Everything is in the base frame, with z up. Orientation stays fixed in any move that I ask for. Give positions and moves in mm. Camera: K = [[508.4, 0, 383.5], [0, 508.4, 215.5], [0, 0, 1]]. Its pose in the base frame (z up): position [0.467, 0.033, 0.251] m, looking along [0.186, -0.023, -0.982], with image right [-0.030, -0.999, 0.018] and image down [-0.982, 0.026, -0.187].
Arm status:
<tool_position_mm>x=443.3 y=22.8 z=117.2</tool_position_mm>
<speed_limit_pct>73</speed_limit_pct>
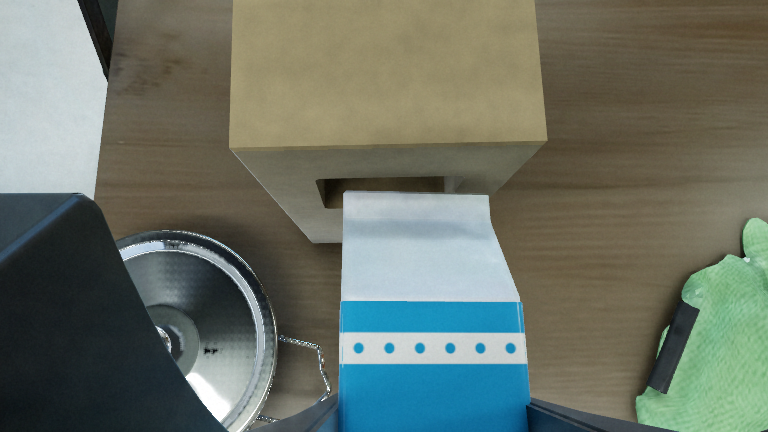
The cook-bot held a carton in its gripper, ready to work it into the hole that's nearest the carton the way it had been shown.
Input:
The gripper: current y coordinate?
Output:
22.8 mm
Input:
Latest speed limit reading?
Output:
73%
